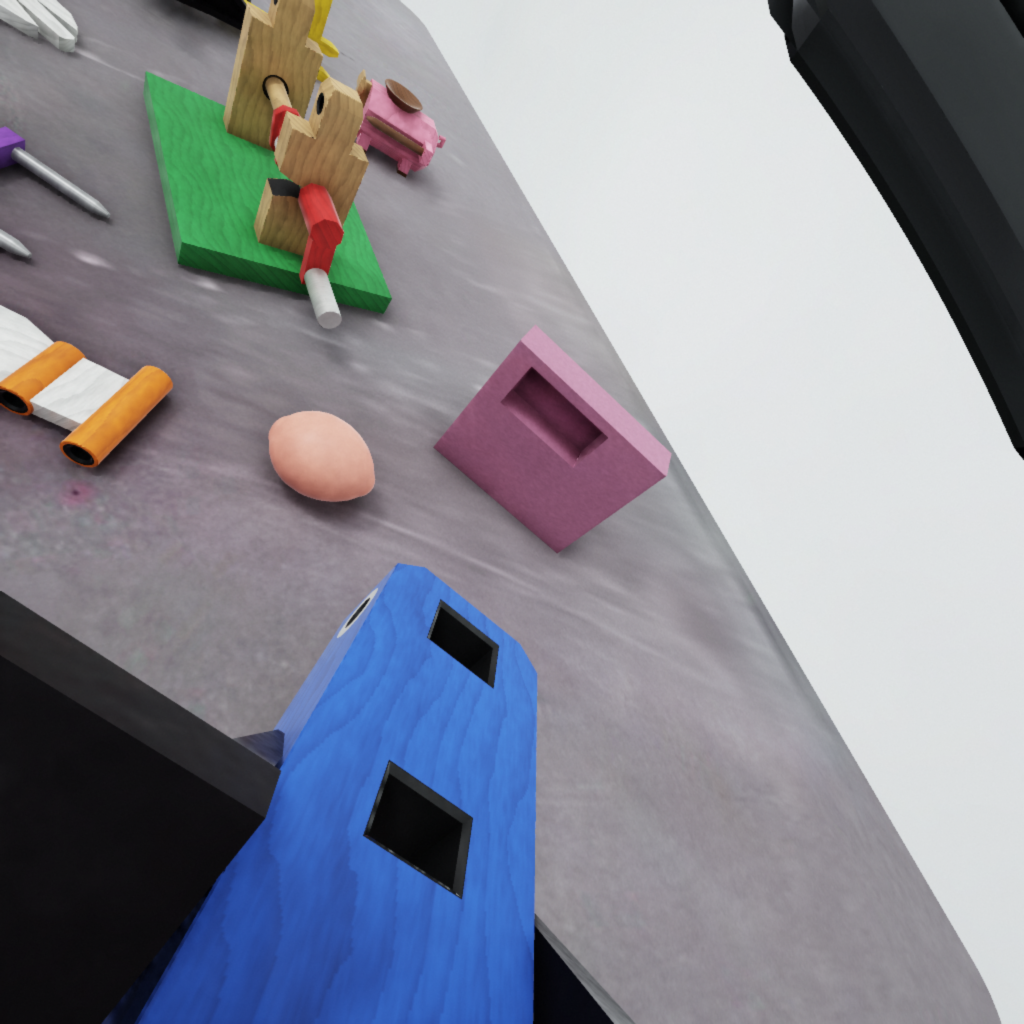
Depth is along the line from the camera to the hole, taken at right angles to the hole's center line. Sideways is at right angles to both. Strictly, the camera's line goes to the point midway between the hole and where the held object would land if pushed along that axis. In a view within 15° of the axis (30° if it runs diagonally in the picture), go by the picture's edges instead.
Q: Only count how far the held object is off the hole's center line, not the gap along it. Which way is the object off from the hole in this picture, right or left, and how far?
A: Right, 6 mm

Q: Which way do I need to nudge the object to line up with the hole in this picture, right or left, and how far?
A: Left, 6 mm

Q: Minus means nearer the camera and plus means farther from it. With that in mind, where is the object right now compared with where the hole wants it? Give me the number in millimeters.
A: -11 mm

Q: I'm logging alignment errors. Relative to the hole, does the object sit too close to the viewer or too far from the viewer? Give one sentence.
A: It sits too close to the viewer.

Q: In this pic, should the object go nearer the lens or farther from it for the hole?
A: Farther

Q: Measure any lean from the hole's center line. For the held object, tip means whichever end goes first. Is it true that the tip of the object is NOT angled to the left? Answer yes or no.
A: no

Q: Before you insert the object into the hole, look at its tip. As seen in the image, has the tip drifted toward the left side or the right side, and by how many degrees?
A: The left side, 7 degrees

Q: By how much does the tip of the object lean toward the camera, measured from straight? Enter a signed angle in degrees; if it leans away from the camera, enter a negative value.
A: -22°

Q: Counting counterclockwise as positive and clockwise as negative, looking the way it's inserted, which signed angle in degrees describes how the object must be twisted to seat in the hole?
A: 2°
